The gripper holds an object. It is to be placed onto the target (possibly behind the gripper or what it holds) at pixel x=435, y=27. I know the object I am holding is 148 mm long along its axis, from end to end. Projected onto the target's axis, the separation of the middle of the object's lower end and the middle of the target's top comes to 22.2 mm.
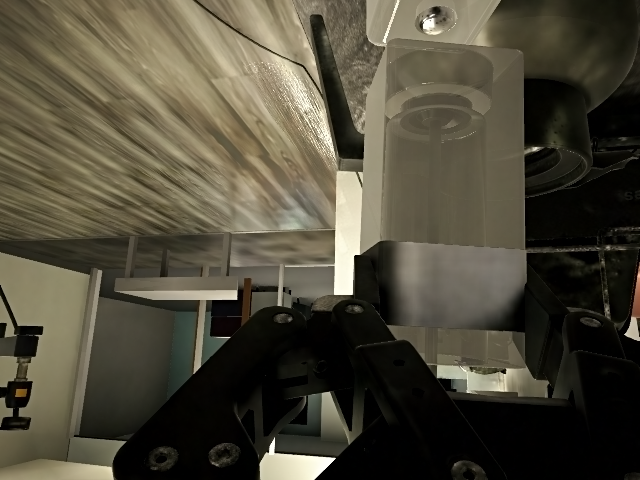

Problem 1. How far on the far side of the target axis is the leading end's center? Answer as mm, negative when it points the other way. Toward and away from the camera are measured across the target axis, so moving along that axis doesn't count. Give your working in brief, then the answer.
Leading end at (436, 76), target at (435, 27)
Gap along the axis ≈ 22.2 mm
Pushed straight on, it lands at (434, 26)
Its miss has a component of 1.2 px to the near side
Scale that way ≈ 1.7 px/mm
Offset = 1.2 / 1.7 = 0.7 mm
So: -0.7

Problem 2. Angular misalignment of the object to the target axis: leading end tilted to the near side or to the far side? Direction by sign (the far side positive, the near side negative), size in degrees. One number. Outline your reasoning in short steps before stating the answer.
Leading end at (436, 76)
50 mm back along its center line: (433, 204)
If it were straight, that would be at (441, 201)
The difference has a component of 4.0 px to the far side
At about 0.88 px/mm, that's 4.0 / 0.88 = 4.5 mm
Its tail end leans asin(4.5 / 50) = 5° that way, so its leading end points to the near side
So: -5

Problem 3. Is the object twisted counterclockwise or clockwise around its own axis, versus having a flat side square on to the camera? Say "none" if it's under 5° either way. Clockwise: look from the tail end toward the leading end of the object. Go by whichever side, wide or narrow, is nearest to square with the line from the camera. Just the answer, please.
Clockwise
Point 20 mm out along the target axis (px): (437, 72)
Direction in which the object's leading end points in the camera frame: [0.05, -0.99, 0.15]
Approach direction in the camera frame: [0.03, -0.97, 0.25]
